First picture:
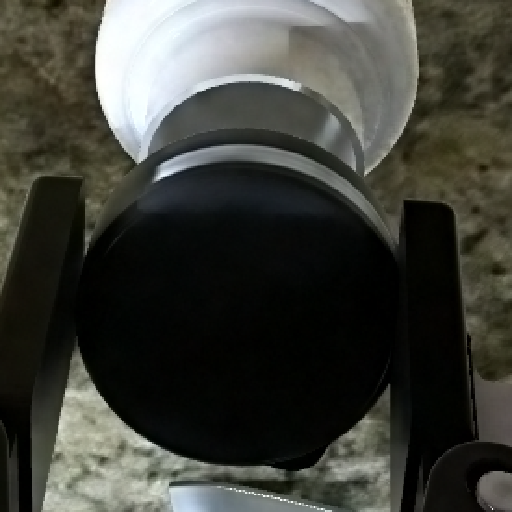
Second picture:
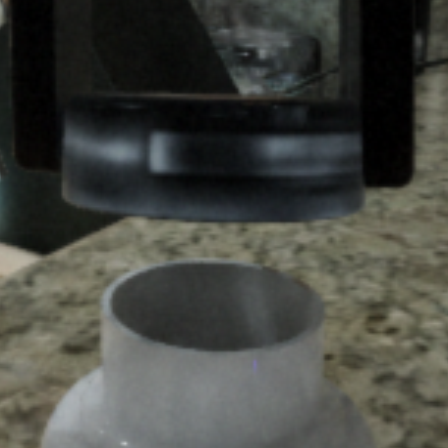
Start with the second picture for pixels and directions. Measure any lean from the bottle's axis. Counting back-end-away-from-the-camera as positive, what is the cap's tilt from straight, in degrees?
12.0 degrees

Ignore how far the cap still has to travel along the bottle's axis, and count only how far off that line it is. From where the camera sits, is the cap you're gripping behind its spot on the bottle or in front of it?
In front
